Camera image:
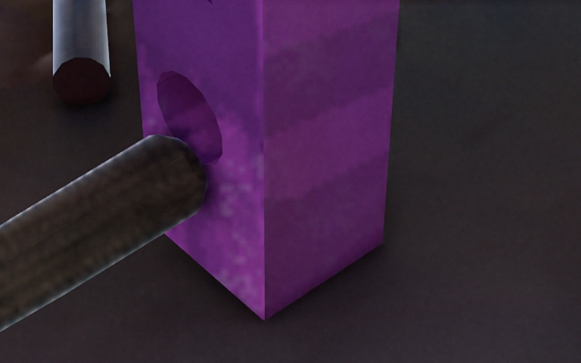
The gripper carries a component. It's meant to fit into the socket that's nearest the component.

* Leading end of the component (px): (187, 165)
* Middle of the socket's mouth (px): (189, 118)
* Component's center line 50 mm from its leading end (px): (59, 242)
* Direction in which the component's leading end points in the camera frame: [0.75, -0.48, 0.46]
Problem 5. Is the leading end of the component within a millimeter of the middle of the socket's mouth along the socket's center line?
Yes
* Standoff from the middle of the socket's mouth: 0.8 mm
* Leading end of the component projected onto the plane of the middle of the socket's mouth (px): (189, 164)
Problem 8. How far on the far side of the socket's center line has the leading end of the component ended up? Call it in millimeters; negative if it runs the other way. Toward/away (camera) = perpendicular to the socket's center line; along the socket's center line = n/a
16.0
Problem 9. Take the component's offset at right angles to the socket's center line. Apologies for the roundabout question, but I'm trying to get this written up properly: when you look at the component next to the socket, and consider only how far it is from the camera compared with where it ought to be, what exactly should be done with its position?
Move it closer to the camera
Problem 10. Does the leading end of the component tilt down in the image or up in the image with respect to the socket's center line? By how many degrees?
Up, 1°
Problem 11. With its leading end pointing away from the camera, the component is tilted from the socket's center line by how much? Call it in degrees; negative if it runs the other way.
-1
